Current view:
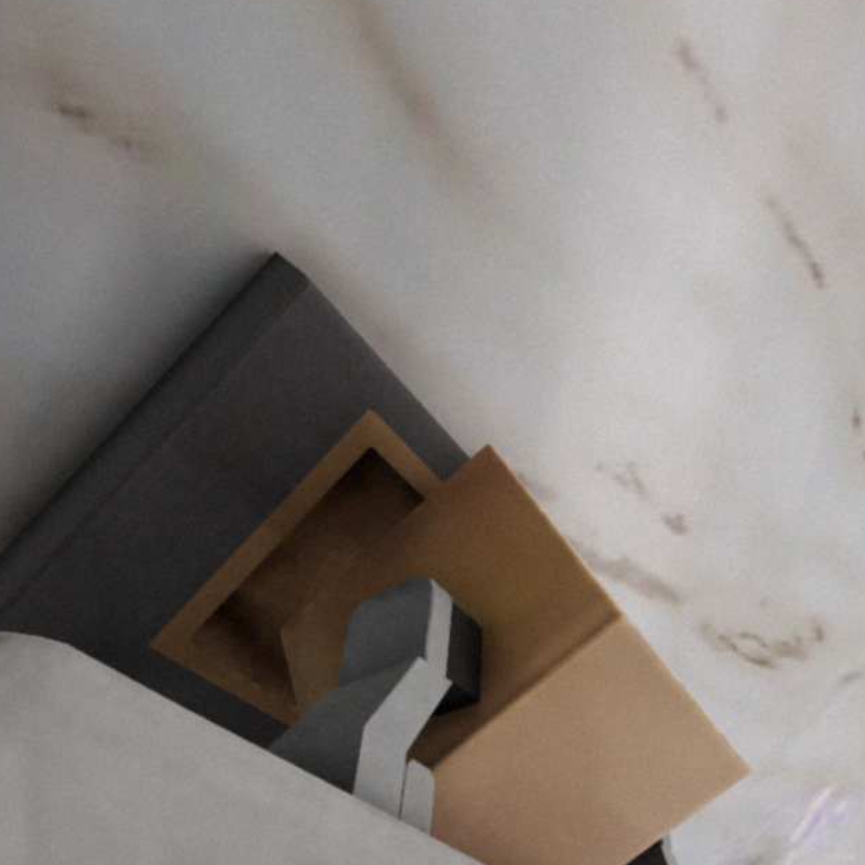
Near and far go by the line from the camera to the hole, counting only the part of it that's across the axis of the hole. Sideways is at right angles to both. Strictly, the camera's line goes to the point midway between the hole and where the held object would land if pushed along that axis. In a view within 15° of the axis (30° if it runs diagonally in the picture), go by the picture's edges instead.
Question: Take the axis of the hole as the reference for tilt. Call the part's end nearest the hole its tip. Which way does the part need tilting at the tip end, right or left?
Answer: Left
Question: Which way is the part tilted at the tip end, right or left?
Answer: Right
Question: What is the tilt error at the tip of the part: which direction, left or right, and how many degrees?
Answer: Right, 5.5°
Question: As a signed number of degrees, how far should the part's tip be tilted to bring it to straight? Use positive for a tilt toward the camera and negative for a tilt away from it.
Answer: -2.0°
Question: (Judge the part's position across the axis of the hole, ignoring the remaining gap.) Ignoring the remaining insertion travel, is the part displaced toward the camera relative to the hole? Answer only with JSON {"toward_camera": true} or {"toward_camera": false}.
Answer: {"toward_camera": true}
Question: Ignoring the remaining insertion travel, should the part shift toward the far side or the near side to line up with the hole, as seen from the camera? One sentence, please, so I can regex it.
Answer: It should shift toward the far side.
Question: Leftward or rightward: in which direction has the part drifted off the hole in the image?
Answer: Rightward
